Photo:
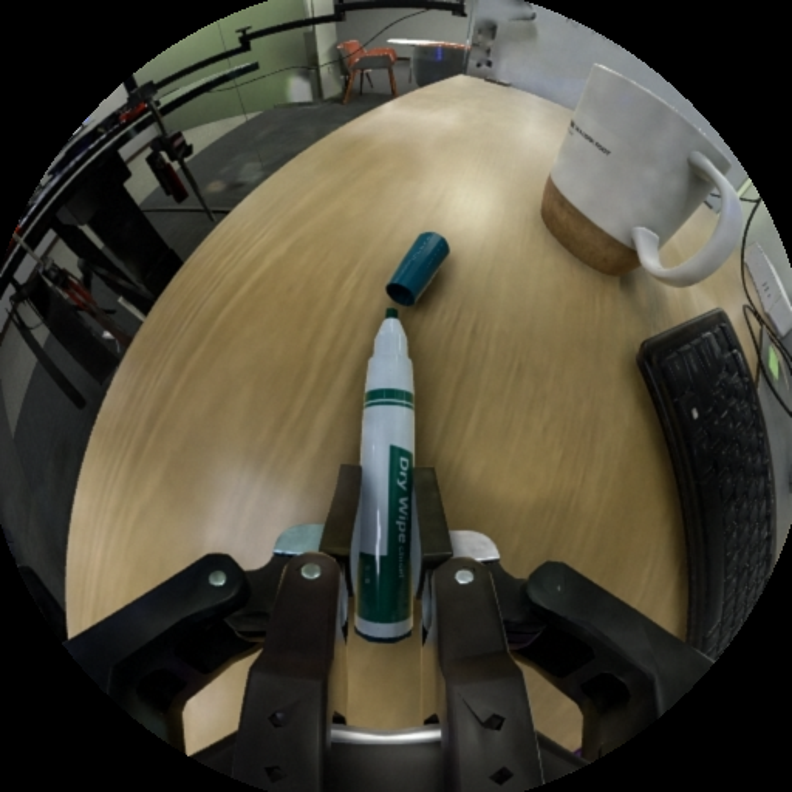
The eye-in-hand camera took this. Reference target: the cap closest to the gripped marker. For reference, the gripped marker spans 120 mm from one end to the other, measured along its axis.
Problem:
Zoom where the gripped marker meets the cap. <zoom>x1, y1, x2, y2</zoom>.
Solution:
<zoom>290, 230, 450, 390</zoom>
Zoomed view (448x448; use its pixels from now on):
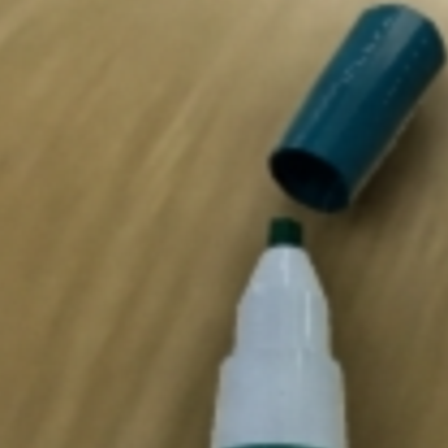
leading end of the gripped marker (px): (282, 216)
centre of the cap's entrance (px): (308, 181)
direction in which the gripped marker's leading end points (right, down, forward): [0.02, -0.95, 0.30]
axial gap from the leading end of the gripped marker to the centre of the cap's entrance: 7.9 mm
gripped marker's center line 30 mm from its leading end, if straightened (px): (175, 388)
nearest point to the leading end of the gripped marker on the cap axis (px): (284, 219)
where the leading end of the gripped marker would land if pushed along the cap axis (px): (307, 178)
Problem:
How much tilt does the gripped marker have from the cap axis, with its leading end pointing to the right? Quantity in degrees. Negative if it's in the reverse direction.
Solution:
-25
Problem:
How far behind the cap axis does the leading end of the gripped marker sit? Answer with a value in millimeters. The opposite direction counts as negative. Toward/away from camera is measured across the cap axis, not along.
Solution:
-0.5
